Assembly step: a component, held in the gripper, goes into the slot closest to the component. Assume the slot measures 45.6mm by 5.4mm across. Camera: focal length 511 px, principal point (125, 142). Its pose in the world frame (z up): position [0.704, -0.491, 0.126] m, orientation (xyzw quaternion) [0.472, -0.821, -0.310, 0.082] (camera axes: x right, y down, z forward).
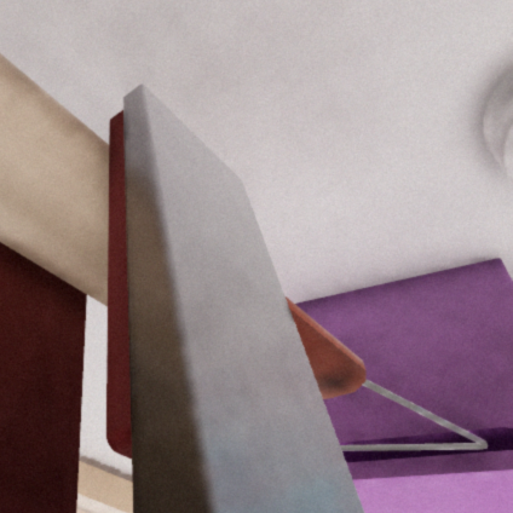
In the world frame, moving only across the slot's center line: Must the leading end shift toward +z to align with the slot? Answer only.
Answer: No

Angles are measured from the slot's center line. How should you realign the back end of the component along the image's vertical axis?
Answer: Tilt it up

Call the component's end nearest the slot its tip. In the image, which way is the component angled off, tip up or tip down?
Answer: Tip up

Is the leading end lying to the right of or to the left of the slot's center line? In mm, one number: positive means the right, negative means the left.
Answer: -5

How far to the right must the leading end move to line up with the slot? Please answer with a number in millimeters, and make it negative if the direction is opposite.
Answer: 5

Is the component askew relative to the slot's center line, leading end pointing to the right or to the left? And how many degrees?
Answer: 9° right

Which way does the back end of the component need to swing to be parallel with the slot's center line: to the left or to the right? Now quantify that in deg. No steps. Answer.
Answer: 9° right

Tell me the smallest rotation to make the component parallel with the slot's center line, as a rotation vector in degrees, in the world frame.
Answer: [0, 9, -7]

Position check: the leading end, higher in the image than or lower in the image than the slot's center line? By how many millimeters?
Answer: 3 mm lower

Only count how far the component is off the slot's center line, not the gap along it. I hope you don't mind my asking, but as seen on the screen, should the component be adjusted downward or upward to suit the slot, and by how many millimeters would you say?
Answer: Upward, 3 mm

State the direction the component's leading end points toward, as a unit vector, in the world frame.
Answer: [-0.98, -0.13, -0.15]

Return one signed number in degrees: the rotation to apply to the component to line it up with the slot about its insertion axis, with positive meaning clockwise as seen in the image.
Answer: -7

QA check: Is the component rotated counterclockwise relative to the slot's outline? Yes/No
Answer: No

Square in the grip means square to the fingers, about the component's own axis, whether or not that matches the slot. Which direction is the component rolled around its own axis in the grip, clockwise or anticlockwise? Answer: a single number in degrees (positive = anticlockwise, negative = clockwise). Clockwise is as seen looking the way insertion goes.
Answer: -14

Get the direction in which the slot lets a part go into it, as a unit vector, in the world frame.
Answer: [-1.00, 0.00, 0.00]
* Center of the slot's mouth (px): (421, 445)
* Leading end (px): (397, 448)
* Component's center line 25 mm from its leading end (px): (353, 417)
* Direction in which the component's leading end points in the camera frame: [0.66, 0.57, 0.48]
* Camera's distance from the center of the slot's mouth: 17.5 cm
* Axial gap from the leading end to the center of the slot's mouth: 8 mm
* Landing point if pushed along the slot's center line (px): (407, 462)
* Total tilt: 11°
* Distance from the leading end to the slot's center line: 6 mm
